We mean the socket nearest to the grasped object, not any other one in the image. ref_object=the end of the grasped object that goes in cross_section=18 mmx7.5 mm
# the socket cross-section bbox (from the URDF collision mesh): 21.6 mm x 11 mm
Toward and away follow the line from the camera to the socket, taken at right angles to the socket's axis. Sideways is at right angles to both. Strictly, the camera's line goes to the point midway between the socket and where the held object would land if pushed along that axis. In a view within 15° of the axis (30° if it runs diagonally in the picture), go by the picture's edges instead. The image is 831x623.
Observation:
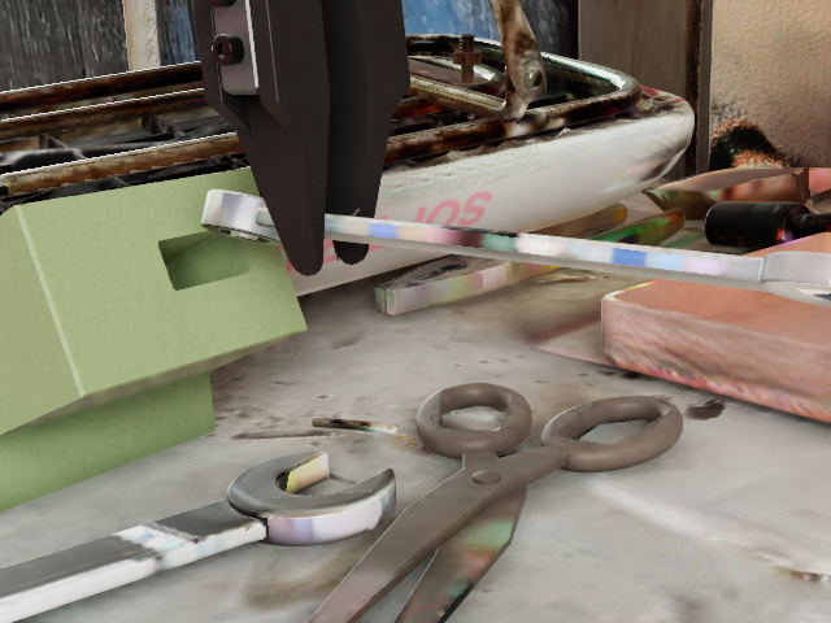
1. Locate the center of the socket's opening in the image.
(206, 257)

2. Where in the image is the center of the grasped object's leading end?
(218, 215)

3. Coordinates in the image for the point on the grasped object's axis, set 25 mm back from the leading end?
(303, 224)

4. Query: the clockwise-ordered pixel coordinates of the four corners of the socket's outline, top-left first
(156, 241), (235, 225), (252, 272), (174, 291)

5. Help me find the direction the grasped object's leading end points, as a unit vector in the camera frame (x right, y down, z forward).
[-0.77, -0.12, 0.63]

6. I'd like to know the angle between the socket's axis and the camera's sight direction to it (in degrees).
39

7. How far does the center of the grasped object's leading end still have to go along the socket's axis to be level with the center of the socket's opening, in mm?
8.1 mm

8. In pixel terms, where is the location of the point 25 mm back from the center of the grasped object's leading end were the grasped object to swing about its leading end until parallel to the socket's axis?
(290, 173)

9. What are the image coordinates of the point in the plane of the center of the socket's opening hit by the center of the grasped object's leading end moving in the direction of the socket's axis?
(196, 227)

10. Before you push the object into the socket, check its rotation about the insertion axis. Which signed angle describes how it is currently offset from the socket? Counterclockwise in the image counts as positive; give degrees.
-22°

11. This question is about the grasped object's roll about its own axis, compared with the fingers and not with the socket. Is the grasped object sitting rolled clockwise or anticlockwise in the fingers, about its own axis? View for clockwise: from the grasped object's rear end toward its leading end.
Clockwise

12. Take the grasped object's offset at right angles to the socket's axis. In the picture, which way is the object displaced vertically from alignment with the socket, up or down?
Up

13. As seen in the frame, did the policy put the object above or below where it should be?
Above

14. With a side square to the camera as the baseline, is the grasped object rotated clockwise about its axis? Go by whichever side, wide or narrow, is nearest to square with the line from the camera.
Yes

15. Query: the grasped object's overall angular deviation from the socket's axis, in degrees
24
